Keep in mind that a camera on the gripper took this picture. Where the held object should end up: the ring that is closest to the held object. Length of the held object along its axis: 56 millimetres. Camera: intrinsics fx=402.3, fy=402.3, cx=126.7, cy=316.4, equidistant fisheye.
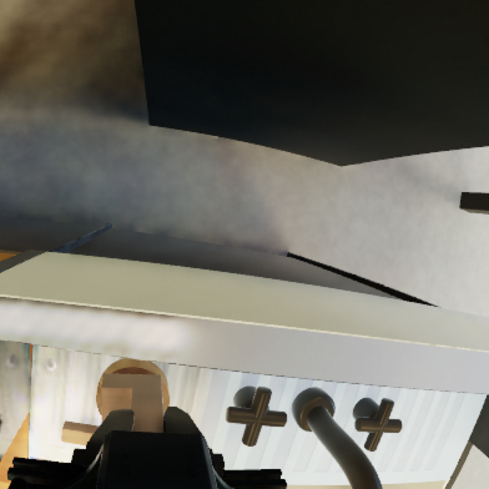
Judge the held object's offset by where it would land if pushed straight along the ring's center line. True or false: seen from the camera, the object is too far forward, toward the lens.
True

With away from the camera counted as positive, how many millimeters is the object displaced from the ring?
-3.5 mm

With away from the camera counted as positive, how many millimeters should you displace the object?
3.5 mm

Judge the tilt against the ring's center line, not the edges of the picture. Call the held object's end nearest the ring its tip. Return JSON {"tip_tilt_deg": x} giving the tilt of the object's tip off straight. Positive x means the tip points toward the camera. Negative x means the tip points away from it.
{"tip_tilt_deg": 5}

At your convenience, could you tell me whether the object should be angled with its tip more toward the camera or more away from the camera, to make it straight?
Away

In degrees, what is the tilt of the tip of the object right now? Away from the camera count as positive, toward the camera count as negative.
-5°
